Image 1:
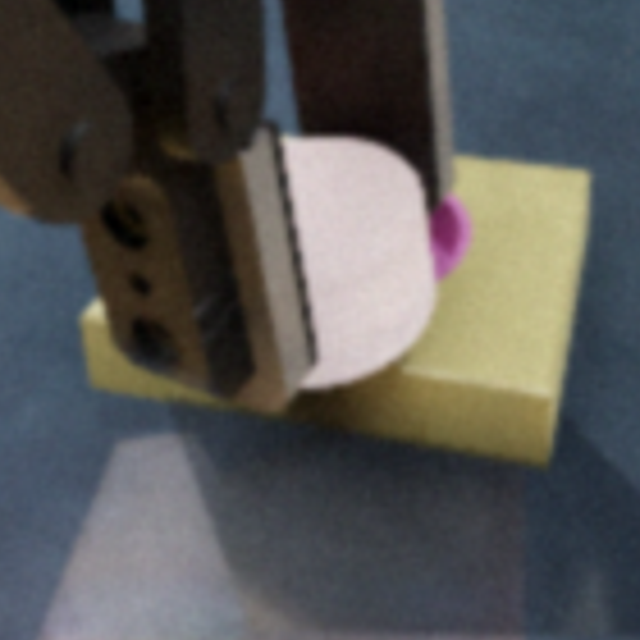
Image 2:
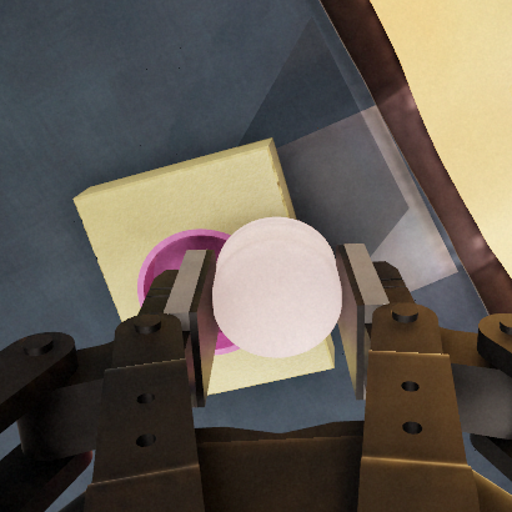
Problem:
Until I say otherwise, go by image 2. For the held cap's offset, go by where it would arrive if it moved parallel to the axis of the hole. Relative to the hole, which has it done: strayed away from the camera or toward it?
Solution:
toward

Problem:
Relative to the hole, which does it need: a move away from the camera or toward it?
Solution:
away

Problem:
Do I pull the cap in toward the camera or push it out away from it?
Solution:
Push it out away from the camera, 14.3 mm.

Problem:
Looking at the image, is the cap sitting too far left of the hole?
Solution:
No

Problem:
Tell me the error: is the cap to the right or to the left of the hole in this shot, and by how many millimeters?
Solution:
To the right, 16.3 millimeters

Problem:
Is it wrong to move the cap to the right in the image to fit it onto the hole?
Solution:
Yes

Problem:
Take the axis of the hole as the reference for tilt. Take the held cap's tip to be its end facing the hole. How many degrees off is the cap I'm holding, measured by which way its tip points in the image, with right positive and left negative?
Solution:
-6.1°

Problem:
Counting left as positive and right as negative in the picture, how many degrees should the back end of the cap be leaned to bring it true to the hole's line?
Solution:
6.1°

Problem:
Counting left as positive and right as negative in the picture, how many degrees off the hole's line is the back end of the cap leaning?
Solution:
-6.1°
